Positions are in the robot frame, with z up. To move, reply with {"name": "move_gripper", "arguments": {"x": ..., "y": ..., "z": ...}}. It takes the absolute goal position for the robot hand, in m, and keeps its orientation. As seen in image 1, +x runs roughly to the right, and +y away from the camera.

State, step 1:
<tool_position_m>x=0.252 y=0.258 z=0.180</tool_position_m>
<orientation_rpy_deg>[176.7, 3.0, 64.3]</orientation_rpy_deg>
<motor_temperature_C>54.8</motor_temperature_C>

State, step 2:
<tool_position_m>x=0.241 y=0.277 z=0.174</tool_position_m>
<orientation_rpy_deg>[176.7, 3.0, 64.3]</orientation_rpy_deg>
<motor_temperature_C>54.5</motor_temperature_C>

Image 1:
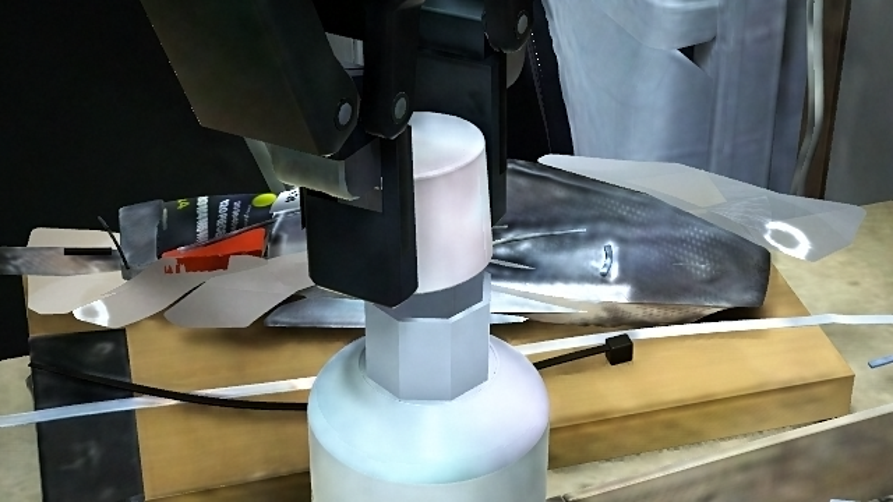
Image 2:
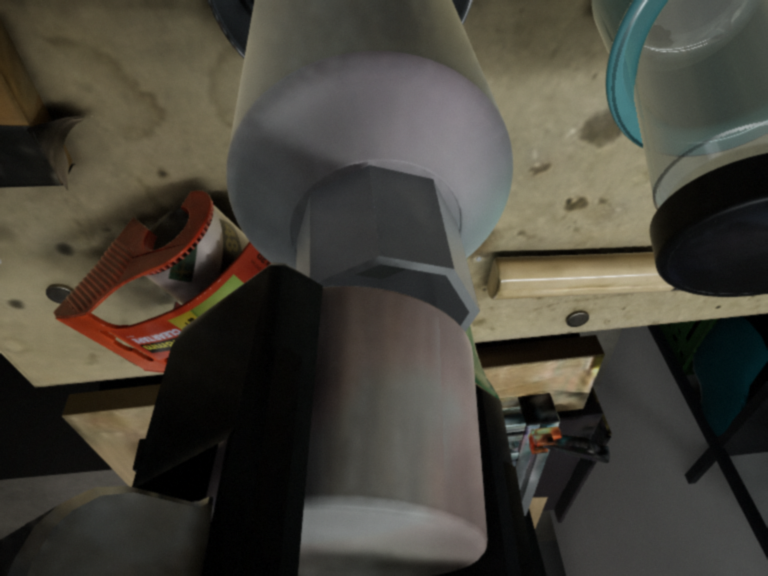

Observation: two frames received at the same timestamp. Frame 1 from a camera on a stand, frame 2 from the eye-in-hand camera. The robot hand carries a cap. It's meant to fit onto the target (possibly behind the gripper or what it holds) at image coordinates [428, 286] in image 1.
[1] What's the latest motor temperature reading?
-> 54.5 C
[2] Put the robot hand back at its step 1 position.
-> {"name": "move_gripper", "arguments": {"x": 0.252, "y": 0.258, "z": 0.180}}
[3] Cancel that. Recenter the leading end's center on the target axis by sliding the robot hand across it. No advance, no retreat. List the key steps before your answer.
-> Now at x=0.241 y=0.277 z=0.174
Move by x=0.003 y=-0.004 z=0.000
x: 0.241 + 0.003 = 0.244
y: 0.277 - 0.004 = 0.273
z: 0.174 + 0.000 = 0.174
Answer: {"name": "move_gripper", "arguments": {"x": 0.244, "y": 0.273, "z": 0.174}}
